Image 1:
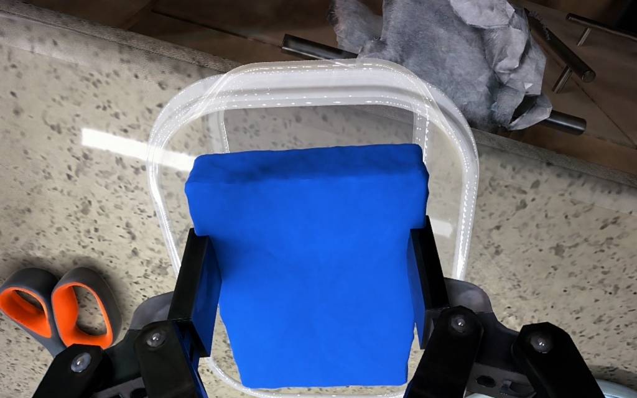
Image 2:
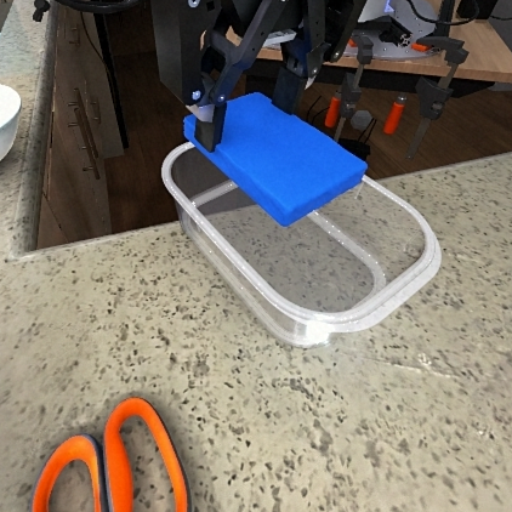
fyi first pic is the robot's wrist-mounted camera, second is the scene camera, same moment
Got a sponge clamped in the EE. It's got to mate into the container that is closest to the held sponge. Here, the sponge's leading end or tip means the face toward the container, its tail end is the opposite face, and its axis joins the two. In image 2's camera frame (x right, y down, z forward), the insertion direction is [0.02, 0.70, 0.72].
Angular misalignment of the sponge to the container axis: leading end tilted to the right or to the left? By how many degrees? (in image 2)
2° left
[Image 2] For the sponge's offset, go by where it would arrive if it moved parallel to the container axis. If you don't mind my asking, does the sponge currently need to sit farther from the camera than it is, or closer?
closer
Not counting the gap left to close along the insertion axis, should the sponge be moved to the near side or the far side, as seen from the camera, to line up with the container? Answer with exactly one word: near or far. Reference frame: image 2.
near
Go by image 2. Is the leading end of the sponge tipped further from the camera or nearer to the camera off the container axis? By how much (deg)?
0°
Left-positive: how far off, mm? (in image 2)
17.0 mm
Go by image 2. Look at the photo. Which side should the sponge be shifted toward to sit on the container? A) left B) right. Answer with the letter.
B
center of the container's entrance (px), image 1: (317, 286)
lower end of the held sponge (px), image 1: (317, 269)
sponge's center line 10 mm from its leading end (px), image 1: (316, 289)
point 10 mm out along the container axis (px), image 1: (316, 303)
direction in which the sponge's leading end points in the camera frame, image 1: [0.03, -0.61, 0.79]
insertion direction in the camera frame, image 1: [0.05, -0.59, 0.81]
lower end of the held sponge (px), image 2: (266, 158)
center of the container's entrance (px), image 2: (284, 193)
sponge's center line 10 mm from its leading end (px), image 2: (268, 146)
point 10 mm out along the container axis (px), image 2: (287, 182)
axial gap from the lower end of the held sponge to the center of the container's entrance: 14.8 mm
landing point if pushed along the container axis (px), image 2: (264, 173)
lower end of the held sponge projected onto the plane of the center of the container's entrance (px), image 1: (319, 244)
